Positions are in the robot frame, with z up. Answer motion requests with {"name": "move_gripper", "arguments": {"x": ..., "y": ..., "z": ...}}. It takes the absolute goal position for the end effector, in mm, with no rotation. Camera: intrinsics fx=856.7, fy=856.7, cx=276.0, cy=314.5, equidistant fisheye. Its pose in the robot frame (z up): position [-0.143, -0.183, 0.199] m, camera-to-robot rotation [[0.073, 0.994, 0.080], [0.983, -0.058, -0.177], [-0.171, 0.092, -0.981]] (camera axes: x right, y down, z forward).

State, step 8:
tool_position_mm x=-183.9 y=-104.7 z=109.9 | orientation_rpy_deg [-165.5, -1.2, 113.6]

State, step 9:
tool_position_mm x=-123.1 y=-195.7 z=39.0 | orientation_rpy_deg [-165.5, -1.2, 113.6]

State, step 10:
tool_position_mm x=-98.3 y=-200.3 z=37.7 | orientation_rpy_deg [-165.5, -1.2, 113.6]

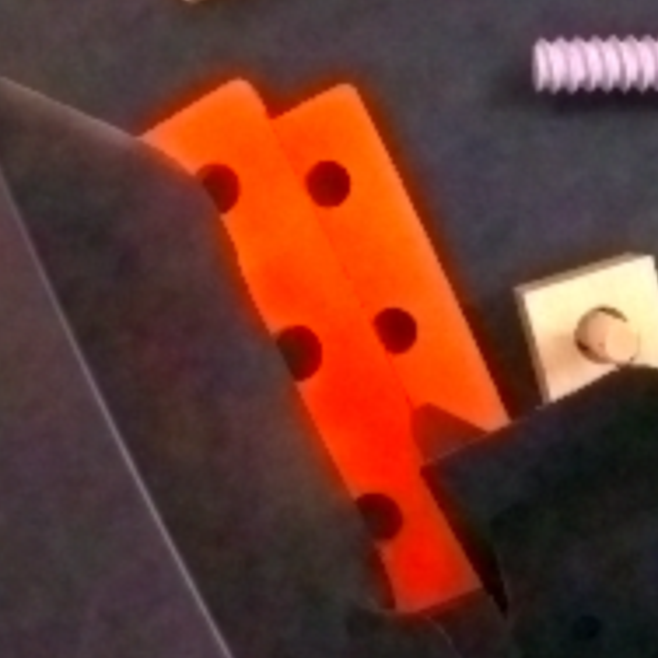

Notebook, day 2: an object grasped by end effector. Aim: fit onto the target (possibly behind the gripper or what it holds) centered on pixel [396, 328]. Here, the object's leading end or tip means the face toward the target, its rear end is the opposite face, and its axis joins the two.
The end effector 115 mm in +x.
{"name": "move_gripper", "arguments": {"x": 16.7, "y": -200.3, "z": 37.7}}
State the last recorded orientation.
[-165.5, -1.2, 113.6]
